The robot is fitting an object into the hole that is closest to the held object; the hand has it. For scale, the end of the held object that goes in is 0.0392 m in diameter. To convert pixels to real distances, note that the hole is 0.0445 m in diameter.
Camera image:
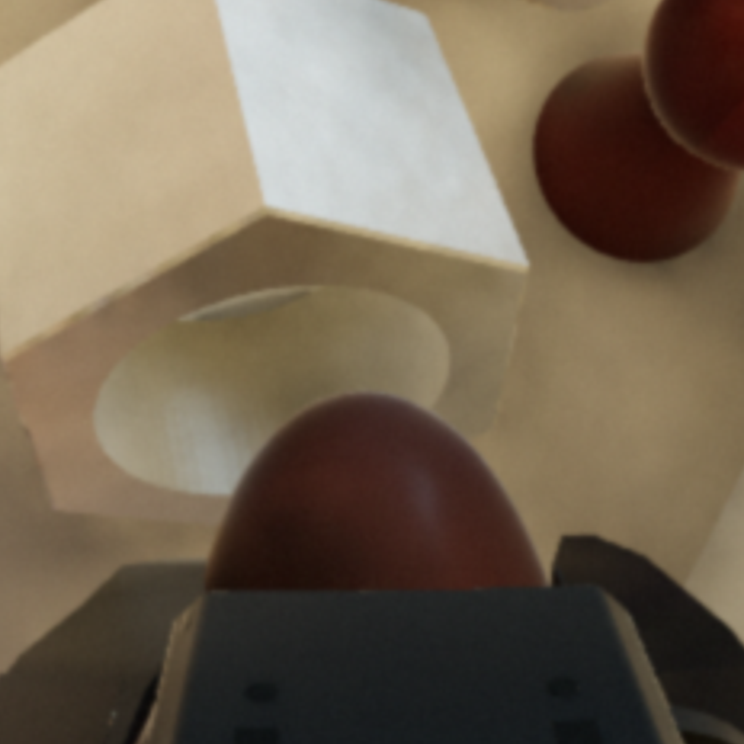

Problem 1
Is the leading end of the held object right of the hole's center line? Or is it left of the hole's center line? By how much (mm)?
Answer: right, 9.4 mm
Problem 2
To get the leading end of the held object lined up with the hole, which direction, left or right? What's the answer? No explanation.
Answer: left
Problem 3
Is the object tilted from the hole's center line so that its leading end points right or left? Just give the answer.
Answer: right
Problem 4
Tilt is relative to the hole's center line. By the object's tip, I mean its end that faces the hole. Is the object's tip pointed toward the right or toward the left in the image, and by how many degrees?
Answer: Toward the right, 10°
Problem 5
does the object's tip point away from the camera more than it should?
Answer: no
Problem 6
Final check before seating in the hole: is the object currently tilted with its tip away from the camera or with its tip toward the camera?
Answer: It is tilted with its tip 9° toward the camera.
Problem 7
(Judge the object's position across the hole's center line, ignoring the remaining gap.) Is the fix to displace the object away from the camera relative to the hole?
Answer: Yes
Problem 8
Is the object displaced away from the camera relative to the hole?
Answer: No
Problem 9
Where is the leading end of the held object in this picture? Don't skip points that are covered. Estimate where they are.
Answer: x=355, y=398
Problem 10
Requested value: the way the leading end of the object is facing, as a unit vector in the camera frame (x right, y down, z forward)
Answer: [-0.11, -0.87, 0.48]
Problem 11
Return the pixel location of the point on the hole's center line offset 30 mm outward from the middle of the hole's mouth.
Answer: x=331, y=622
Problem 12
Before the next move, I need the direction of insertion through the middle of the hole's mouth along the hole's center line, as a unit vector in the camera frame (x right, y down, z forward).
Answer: [-0.28, -0.75, 0.60]
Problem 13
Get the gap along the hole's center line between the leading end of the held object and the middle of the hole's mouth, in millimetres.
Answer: 6.9 mm
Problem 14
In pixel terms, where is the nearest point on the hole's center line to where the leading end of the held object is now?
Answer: x=286, y=448
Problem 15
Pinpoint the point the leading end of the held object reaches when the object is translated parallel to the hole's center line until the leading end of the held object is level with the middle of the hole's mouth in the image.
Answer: x=342, y=351
